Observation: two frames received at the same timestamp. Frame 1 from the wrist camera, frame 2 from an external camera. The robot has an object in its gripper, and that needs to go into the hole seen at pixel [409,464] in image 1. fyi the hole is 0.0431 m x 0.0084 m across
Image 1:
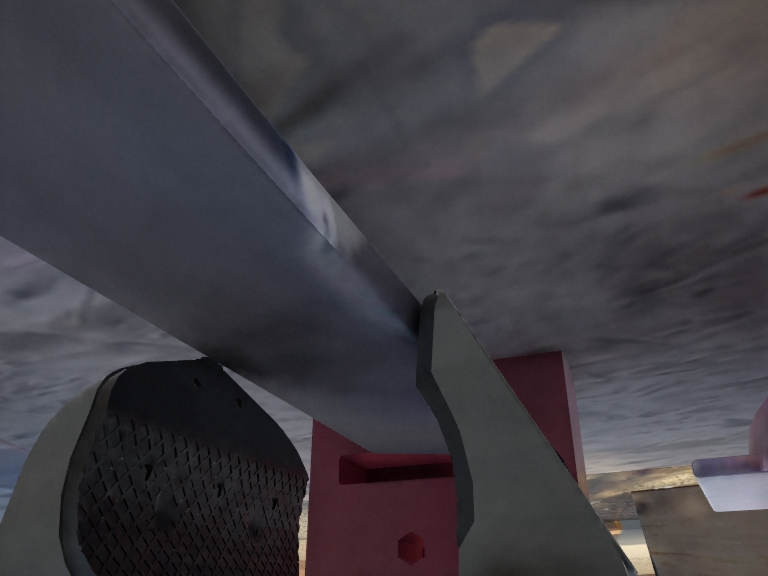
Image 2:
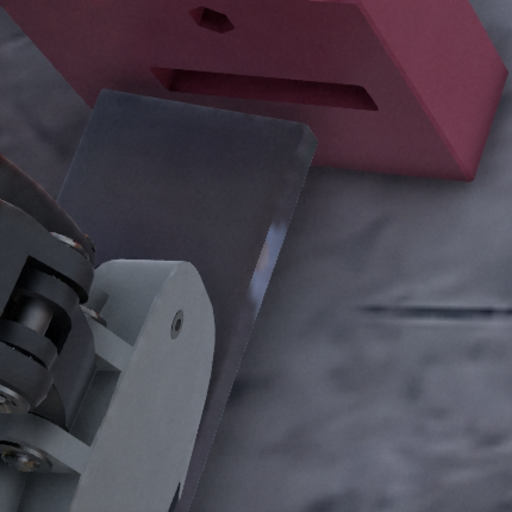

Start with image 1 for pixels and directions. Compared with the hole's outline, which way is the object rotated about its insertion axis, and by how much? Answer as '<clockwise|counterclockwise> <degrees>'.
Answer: clockwise 4.9

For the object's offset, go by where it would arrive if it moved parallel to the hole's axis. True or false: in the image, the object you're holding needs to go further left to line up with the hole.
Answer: True

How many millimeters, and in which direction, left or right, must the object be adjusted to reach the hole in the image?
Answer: 11.5 mm, left

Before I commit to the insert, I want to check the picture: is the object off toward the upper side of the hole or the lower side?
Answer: It's off toward the upper side in the picture.

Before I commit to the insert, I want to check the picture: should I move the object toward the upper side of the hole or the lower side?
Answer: Move it toward the lower side in the picture.
